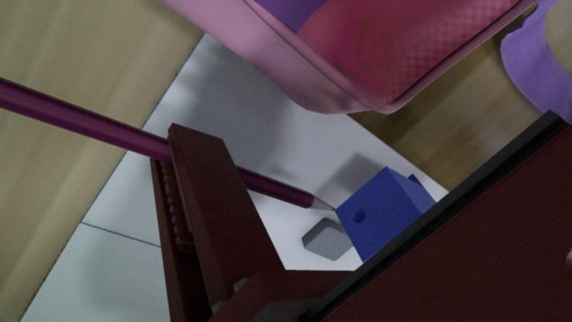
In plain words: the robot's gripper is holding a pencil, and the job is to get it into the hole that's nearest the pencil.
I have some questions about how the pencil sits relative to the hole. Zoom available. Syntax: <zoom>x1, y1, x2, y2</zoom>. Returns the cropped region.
<zoom>280, 160, 380, 260</zoom>
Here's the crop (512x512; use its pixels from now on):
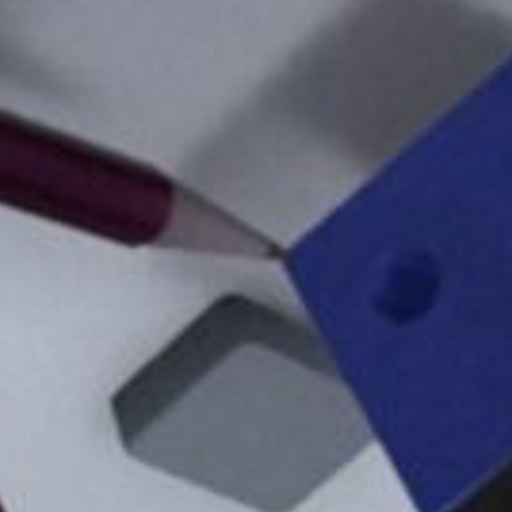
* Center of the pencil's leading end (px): (290, 257)
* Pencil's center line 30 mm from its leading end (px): (77, 183)
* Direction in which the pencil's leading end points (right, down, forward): [0.75, 0.32, 0.58]
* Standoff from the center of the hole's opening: 22.0 mm
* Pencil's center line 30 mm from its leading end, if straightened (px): (101, 198)
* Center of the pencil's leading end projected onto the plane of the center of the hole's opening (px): (403, 293)

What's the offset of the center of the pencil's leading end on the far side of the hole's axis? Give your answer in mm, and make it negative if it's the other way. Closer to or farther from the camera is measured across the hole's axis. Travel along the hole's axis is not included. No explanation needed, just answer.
-0.3

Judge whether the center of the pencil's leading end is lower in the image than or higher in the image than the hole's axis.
Lower

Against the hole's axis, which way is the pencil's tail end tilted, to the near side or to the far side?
Far side

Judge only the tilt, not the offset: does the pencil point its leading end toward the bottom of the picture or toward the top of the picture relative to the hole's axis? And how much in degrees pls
Down, 1.3°
